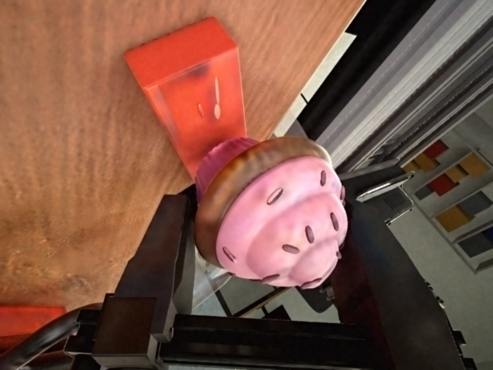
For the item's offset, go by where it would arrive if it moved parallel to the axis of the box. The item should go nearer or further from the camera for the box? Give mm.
Further, 2.5 mm.

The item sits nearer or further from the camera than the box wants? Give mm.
Nearer, 2.5 mm.

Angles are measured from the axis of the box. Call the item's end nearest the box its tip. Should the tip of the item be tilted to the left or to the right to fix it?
The tip should be tilted to the right.

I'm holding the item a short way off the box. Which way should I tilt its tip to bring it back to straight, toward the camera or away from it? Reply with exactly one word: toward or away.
toward
